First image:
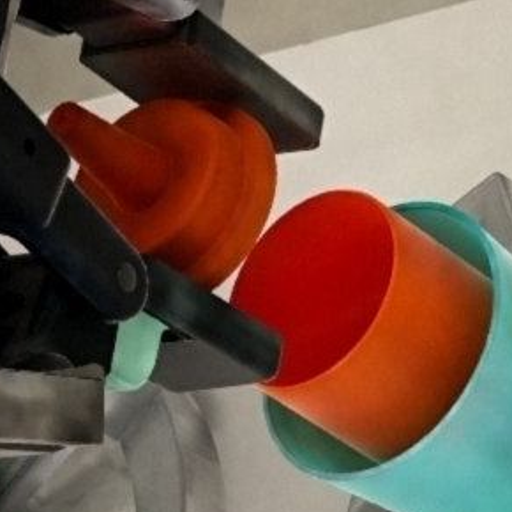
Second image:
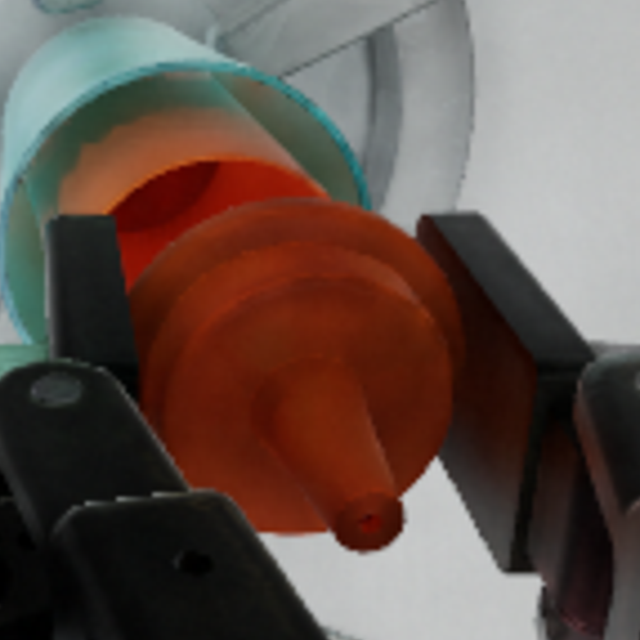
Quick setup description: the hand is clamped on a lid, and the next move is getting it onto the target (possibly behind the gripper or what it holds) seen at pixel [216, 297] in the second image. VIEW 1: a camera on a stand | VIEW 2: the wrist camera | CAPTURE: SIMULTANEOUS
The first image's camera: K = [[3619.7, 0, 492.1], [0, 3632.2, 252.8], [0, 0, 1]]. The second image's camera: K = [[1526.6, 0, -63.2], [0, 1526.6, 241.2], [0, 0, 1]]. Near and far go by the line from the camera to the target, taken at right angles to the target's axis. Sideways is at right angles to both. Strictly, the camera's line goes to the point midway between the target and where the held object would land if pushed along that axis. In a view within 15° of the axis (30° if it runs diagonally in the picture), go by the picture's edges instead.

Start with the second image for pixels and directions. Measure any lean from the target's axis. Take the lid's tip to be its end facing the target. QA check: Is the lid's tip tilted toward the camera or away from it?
The tip is tilted 5° toward the camera.
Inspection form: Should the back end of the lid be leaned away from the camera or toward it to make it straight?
The back end should be leaned 5° toward the camera.
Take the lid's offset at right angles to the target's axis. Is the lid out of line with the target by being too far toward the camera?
Yes
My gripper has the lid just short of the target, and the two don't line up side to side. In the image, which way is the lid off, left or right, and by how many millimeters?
Right, 2.5 mm
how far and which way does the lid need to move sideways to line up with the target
2.5 mm left
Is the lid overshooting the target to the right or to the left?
right
